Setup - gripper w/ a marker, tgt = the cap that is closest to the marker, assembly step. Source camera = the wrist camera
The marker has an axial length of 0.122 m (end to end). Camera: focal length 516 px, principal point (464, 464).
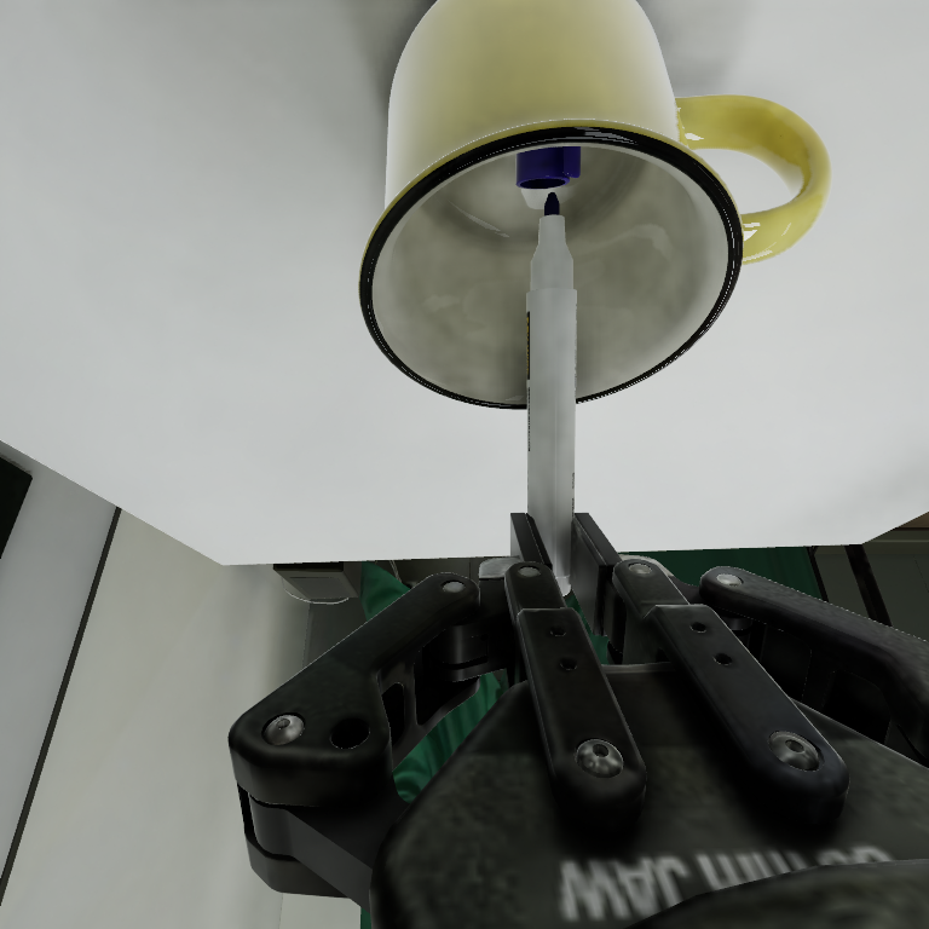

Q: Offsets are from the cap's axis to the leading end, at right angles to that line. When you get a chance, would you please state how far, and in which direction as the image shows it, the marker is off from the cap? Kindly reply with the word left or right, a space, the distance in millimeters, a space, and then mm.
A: right 2.8 mm

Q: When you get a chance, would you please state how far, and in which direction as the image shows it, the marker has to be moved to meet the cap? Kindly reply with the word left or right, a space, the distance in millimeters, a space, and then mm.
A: left 2.8 mm

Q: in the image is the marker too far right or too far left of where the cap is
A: too far right

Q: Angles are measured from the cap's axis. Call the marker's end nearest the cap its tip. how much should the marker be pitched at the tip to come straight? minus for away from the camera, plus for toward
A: +9.1°
